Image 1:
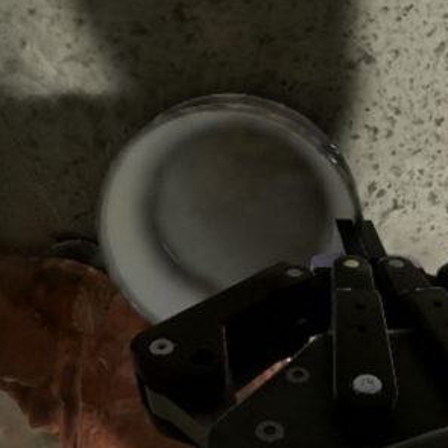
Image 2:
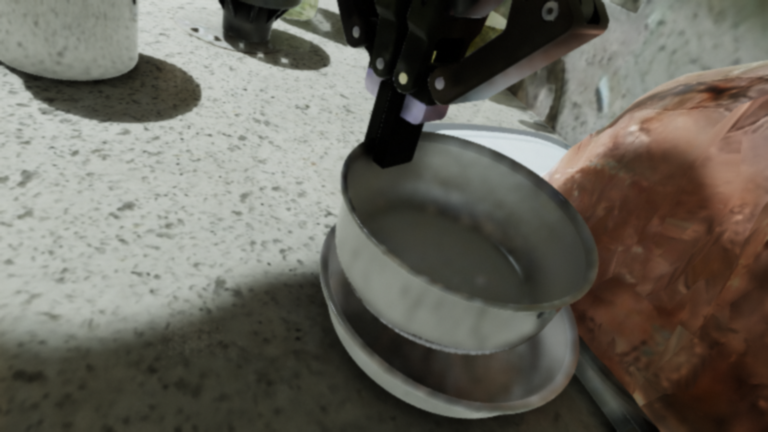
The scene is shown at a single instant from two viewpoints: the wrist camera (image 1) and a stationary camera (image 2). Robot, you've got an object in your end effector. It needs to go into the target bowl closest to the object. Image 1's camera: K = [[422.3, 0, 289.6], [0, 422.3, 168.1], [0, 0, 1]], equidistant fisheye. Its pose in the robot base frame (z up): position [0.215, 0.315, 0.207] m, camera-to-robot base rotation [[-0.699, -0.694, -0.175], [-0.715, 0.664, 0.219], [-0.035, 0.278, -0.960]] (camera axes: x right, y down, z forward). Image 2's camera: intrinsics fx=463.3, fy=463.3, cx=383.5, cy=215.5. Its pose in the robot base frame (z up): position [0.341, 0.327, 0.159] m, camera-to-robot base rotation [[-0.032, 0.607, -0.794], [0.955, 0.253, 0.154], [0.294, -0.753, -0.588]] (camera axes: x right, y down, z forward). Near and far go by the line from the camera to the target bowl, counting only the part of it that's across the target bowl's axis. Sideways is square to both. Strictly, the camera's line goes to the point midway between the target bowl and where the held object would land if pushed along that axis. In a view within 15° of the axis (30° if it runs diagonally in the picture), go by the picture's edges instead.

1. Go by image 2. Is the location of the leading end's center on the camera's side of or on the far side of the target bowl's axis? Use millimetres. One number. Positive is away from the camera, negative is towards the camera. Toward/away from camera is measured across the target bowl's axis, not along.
-8.6

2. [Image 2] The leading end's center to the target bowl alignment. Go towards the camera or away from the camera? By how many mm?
8.6 mm away

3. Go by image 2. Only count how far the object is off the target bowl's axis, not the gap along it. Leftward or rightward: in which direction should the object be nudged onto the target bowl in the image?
Rightward

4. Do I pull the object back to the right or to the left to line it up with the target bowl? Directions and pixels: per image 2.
right

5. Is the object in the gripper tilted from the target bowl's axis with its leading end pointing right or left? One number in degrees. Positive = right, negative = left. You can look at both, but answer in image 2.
1

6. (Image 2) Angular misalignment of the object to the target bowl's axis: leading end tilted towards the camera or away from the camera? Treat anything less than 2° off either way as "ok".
ok
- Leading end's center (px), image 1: (239, 210)
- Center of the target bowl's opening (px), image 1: (231, 224)
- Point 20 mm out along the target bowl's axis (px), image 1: (224, 241)
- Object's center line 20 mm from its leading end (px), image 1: (232, 225)
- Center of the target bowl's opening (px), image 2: (453, 282)
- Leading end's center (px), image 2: (437, 270)
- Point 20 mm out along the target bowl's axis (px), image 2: (469, 253)
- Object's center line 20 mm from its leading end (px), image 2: (452, 240)
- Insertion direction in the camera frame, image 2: [-0.29, 0.75, 0.59]
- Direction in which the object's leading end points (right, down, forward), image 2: [-0.27, 0.75, 0.61]
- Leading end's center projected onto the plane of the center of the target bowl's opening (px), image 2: (431, 282)
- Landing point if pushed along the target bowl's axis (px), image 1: (241, 204)
